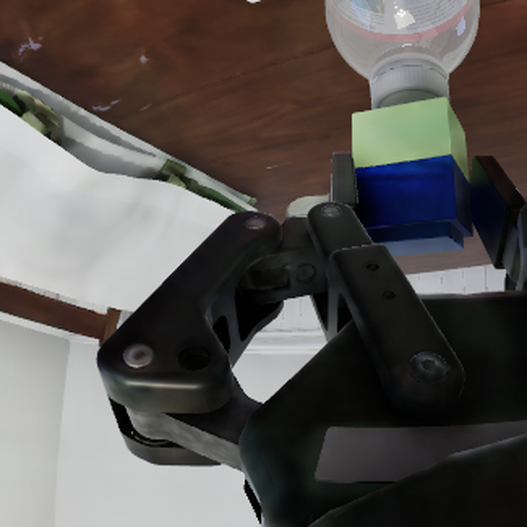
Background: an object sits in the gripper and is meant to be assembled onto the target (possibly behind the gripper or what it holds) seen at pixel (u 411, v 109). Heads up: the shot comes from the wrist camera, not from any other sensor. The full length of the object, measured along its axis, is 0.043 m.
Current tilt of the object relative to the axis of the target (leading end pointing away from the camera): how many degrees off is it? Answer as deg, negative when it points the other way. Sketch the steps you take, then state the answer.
Leading end at (411, 123)
30 mm back along its center line: (416, 208)
If it were straight, that would be at (416, 203)
The difference has a component of 5.0 px away from the camera
At about 1.2 px/mm, that's 5.0 / 1.2 = 4.2 mm
Its back end leans asin(4.2 / 30) = 8° that way, so its leading end points toward the camera
Answer: -8
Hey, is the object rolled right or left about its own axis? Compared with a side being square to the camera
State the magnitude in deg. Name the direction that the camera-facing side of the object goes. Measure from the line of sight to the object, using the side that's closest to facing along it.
left, 15 degrees
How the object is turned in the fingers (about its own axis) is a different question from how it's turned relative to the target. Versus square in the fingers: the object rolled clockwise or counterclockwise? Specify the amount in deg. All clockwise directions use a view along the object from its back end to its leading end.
counterclockwise, 26 degrees
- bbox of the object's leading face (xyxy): [351, 95, 465, 145]
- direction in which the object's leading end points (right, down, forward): [0.01, -0.94, 0.34]
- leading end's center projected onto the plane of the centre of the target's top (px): (410, 110)
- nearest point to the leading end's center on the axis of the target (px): (412, 122)
